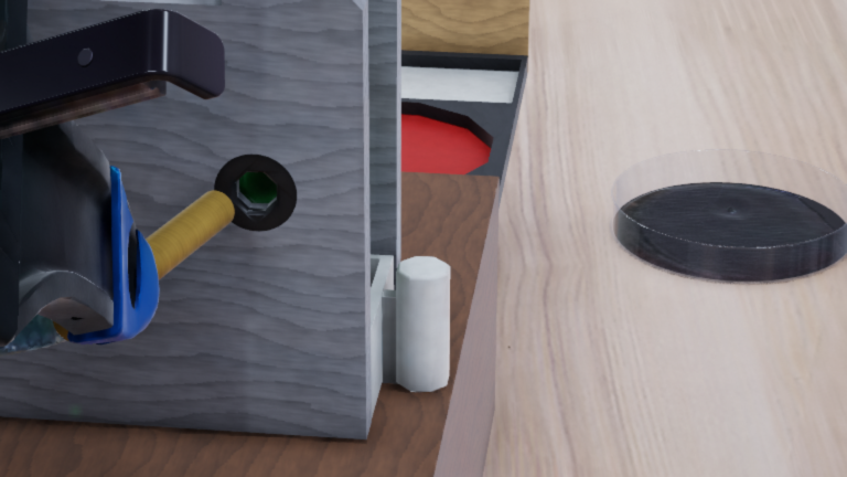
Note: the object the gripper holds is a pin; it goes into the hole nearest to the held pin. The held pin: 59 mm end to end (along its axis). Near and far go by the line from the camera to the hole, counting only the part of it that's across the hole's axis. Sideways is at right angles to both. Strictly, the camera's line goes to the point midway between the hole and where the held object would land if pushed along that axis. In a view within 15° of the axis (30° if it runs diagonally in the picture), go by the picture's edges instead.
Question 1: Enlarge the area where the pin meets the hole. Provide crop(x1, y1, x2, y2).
crop(140, 110, 300, 270)
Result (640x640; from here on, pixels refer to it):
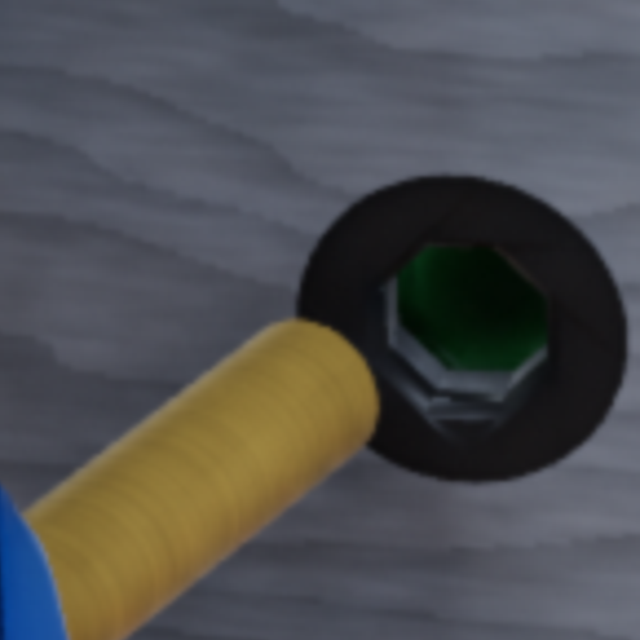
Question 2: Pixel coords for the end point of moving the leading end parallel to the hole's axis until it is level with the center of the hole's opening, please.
[375, 274]
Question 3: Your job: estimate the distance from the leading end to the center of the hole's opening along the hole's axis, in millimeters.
14.7
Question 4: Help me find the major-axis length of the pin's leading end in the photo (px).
154
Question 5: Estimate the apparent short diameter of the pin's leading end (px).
124
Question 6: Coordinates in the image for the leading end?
[314, 387]
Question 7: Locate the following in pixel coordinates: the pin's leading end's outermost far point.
[286, 445]
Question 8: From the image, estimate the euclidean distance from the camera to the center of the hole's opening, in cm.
46.5 cm
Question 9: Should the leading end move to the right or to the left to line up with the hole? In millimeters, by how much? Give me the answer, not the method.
5.5 mm right
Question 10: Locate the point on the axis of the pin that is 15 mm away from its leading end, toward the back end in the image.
[176, 495]
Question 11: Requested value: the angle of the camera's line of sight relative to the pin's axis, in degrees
35.9
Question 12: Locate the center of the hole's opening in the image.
[463, 329]
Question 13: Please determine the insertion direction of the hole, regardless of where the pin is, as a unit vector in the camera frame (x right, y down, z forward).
[0.14, -0.42, 0.90]
